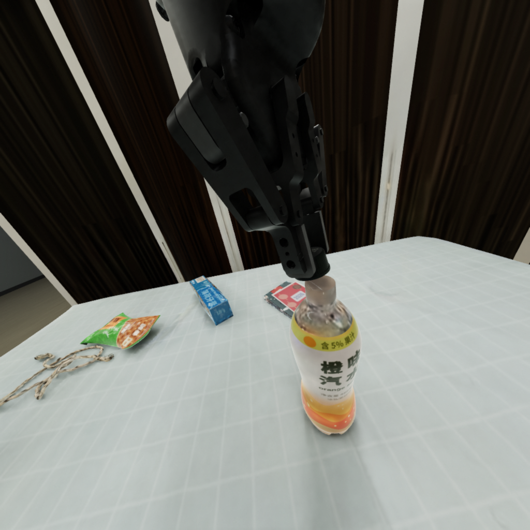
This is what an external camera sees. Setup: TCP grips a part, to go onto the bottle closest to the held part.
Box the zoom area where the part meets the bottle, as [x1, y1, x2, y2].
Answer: [250, 220, 350, 320]
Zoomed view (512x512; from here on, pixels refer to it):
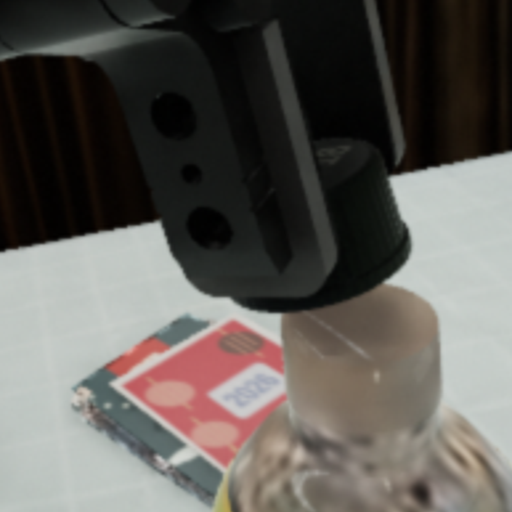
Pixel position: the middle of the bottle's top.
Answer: (357, 320)
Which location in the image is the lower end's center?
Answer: (315, 264)
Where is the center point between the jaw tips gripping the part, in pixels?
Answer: (297, 189)
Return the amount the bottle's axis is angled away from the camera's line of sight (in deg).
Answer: 56 degrees
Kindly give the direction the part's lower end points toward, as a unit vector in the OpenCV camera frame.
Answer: [0.36, 0.88, 0.31]
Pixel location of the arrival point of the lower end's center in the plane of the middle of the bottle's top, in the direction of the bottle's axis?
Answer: (319, 315)
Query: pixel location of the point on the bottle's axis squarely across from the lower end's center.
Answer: (354, 268)
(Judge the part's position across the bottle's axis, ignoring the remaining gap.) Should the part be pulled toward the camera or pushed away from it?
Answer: pulled
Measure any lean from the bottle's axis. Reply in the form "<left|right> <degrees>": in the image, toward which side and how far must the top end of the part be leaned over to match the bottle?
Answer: right 11
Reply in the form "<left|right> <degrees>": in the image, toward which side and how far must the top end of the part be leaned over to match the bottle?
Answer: right 11
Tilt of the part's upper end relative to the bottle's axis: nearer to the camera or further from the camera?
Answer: Further
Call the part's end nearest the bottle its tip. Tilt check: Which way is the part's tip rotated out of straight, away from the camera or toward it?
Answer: The tip is rotated 4° toward the camera.
